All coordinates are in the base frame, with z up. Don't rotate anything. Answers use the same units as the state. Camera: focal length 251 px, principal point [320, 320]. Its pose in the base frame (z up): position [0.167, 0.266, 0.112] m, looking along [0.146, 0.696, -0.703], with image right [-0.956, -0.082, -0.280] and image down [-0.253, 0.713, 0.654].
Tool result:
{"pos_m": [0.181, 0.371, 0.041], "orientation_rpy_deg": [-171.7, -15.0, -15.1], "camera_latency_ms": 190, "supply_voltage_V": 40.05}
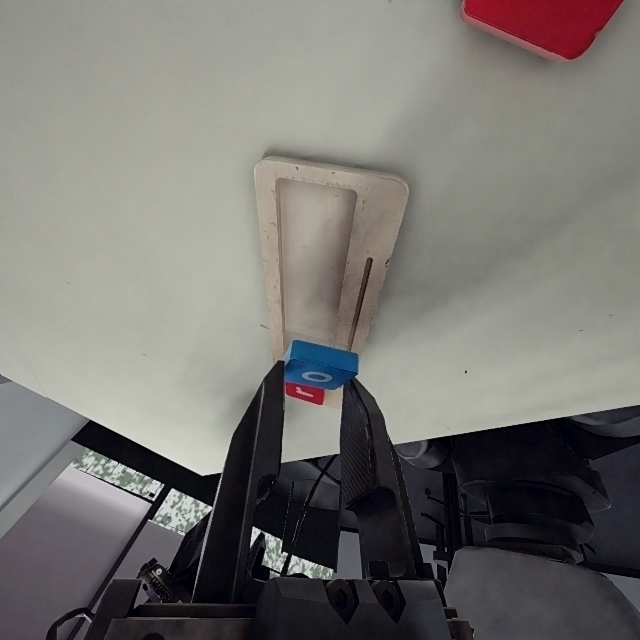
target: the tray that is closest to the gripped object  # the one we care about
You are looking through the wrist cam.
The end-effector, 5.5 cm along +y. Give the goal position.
[0.181, 0.426, 0.041]

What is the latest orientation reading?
[-171.7, -15.0, -15.1]

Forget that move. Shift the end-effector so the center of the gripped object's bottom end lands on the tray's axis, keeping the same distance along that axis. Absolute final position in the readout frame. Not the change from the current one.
[0.195, 0.366, 0.041]
